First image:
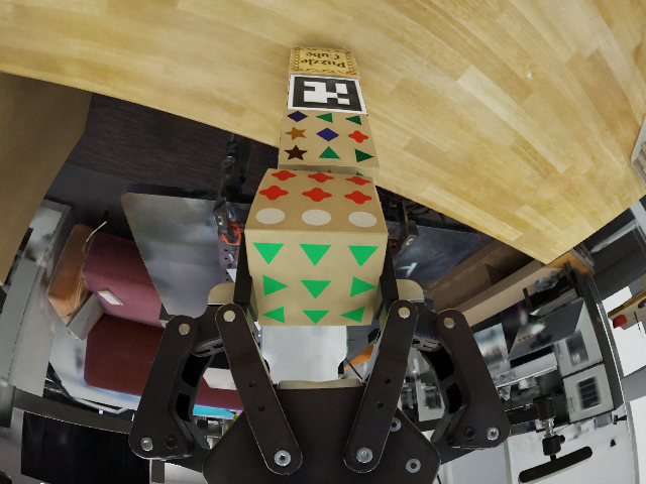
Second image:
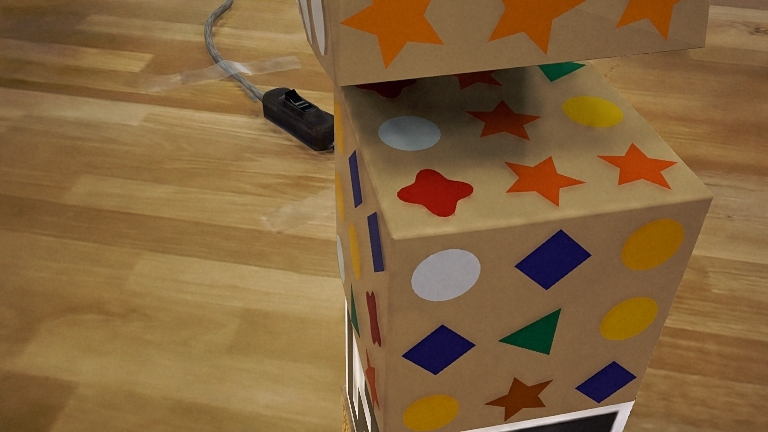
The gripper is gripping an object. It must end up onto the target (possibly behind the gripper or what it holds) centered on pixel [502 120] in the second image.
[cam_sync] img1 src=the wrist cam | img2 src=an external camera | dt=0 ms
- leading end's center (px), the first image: x=314, y=216
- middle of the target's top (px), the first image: x=324, y=201
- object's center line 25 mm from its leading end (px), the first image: x=315, y=242
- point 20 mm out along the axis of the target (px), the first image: x=326, y=227
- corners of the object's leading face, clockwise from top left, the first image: x=265, y=167, x=372, y=176, x=356, y=258, x=264, y=252
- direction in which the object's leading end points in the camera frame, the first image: [-0.04, -0.59, 0.81]
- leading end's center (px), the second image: x=473, y=44
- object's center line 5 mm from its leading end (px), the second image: x=472, y=15
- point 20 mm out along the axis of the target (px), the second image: x=518, y=21
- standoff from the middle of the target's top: 14.8 mm
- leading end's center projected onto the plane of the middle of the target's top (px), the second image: x=465, y=116
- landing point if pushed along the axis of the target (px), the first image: x=314, y=197
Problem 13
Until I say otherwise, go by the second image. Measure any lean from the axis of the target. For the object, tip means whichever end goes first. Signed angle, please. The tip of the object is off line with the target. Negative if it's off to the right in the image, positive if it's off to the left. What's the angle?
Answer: -8.6°
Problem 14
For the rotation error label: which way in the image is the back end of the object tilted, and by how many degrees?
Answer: Left, 8.6°
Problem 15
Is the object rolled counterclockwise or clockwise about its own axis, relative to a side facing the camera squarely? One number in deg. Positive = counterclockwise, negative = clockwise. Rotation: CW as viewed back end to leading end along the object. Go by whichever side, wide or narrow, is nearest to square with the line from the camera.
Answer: 17.4
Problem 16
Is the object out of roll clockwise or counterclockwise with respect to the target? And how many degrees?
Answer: 1.2 degrees clockwise
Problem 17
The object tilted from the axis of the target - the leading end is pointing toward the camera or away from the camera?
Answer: toward
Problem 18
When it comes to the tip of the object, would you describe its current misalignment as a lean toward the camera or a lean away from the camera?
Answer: Toward
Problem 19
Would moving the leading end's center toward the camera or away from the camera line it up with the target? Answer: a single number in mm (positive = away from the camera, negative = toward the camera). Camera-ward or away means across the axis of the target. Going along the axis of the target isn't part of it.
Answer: -0.1
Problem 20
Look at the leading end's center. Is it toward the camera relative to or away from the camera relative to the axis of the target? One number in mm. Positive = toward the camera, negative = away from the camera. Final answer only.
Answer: -0.1
